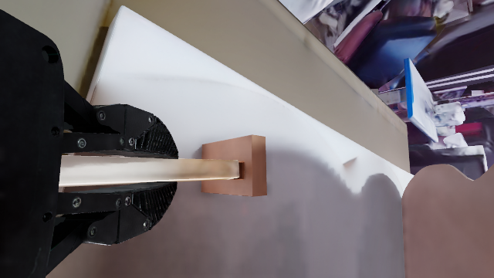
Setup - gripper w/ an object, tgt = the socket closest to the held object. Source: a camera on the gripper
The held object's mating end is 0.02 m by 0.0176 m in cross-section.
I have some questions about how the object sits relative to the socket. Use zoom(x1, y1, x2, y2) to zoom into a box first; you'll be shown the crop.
zoom(140, 110, 260, 230)
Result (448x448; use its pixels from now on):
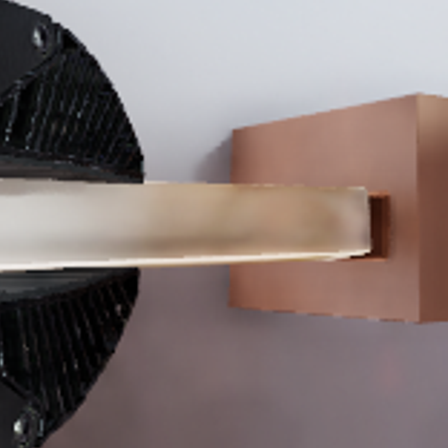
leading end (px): (350, 224)
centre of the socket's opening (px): (364, 226)
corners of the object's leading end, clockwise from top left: (326, 198), (369, 187), (374, 251), (331, 260)
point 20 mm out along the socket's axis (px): (306, 225)
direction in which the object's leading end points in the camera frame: [0.76, 0.08, 0.65]
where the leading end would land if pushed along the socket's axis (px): (359, 224)
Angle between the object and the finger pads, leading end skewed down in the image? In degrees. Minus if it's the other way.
1
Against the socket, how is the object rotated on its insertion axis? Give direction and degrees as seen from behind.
Anticlockwise 7°
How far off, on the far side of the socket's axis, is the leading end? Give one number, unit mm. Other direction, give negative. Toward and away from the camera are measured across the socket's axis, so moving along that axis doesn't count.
2.4
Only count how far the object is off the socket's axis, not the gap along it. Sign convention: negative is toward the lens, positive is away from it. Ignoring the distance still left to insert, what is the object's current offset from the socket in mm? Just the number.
2.4
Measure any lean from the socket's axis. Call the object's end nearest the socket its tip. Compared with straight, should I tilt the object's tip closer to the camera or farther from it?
Farther from the camera.
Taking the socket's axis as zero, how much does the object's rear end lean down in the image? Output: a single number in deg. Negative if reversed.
1
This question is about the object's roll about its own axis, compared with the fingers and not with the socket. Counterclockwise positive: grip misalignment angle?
+8°
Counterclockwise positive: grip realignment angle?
-8°
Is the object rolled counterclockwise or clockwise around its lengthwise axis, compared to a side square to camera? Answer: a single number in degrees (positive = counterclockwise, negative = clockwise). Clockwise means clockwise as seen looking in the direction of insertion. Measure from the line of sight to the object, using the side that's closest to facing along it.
8
